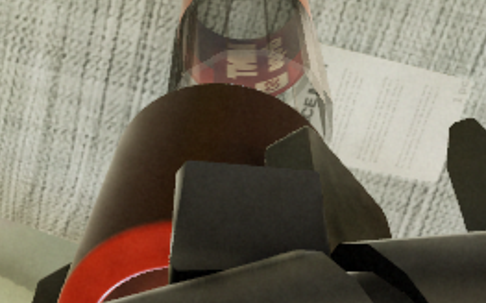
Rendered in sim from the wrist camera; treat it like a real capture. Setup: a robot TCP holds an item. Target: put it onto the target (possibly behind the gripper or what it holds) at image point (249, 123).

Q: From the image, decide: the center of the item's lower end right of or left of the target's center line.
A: Left
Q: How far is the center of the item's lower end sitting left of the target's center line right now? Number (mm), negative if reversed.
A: 4.7
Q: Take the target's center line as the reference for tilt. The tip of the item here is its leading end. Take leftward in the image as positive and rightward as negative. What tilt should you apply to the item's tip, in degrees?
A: 5°
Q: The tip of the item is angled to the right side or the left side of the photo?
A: It is angled to the right side.
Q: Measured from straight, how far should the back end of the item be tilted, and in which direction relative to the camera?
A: 3°, away from the camera
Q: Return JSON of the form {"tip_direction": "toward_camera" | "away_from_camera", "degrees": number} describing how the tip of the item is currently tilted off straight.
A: {"tip_direction": "away_from_camera", "degrees": 3}
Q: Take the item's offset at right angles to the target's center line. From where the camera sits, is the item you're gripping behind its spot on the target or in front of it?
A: In front
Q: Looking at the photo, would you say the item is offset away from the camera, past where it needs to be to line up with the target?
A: No
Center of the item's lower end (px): (224, 185)
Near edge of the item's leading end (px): (222, 81)
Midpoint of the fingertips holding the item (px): (213, 240)
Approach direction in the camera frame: [0.02, -0.36, 0.93]
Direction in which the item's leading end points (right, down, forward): [0.12, -0.30, 0.95]
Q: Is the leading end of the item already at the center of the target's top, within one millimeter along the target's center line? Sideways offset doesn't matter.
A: No
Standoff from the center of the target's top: 20.8 mm
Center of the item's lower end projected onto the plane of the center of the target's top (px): (224, 119)
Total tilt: 6 degrees
